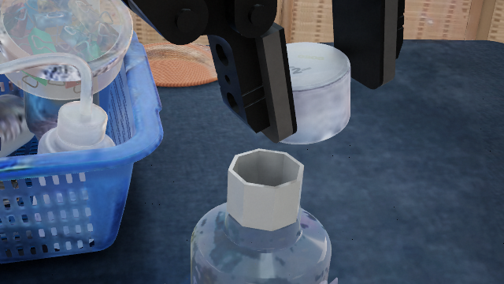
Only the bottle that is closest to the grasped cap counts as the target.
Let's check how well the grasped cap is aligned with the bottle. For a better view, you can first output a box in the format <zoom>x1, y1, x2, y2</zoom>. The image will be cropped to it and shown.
<zoom>190, 10, 410, 230</zoom>
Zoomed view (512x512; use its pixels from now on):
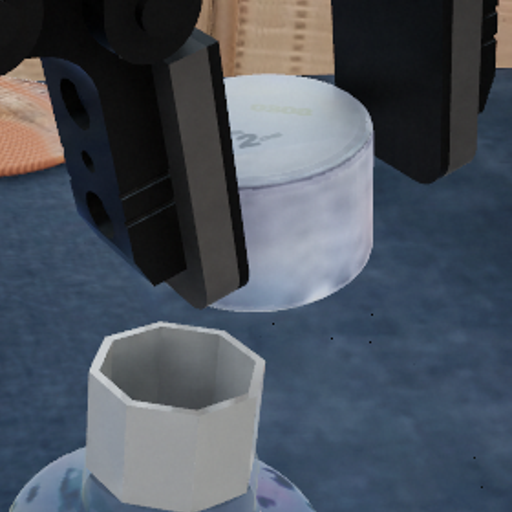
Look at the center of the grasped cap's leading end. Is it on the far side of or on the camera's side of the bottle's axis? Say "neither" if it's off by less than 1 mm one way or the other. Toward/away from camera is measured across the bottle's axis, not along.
far side
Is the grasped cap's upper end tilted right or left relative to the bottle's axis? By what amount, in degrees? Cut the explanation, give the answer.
8° left
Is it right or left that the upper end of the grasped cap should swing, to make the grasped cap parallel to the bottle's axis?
right
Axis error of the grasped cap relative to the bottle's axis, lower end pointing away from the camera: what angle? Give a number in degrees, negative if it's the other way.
8
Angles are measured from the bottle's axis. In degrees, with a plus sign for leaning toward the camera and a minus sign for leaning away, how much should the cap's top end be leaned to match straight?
-8°
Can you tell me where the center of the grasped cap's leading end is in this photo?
[260, 250]
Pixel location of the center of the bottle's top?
[179, 364]
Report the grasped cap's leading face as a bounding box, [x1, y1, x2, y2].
[152, 193, 372, 316]
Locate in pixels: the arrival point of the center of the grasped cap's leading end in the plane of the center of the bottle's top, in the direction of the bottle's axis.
[250, 349]
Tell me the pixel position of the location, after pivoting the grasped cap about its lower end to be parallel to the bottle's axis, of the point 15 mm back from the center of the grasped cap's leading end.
[270, 157]
